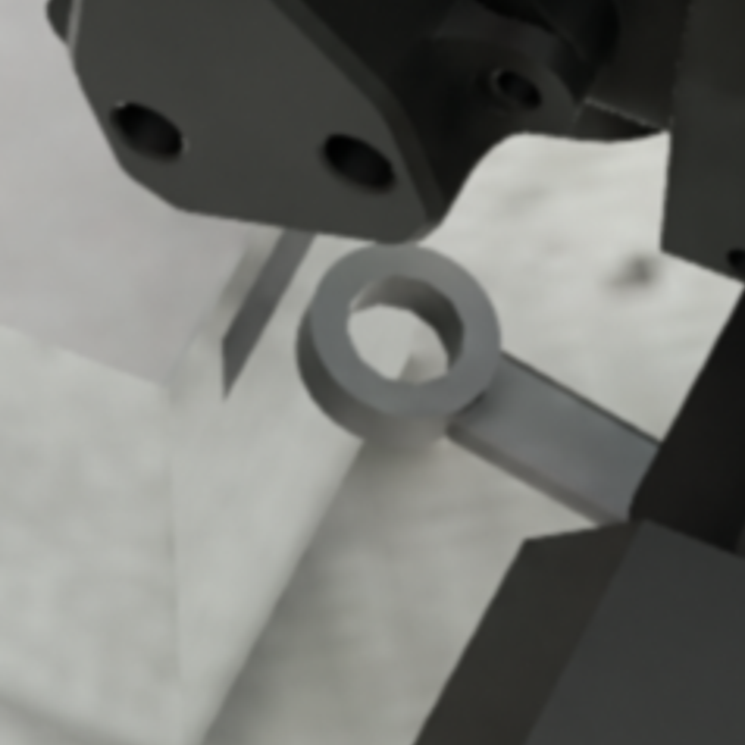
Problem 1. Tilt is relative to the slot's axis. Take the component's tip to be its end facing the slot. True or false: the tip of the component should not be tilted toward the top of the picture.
True
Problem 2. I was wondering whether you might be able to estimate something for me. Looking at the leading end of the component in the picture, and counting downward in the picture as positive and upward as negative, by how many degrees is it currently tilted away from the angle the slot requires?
-8°
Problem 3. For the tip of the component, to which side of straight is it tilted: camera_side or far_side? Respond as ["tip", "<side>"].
["tip", "camera_side"]
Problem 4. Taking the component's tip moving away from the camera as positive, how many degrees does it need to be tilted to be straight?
12°
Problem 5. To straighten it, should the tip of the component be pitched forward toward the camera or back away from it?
The tip should be pitched back away from the camera.
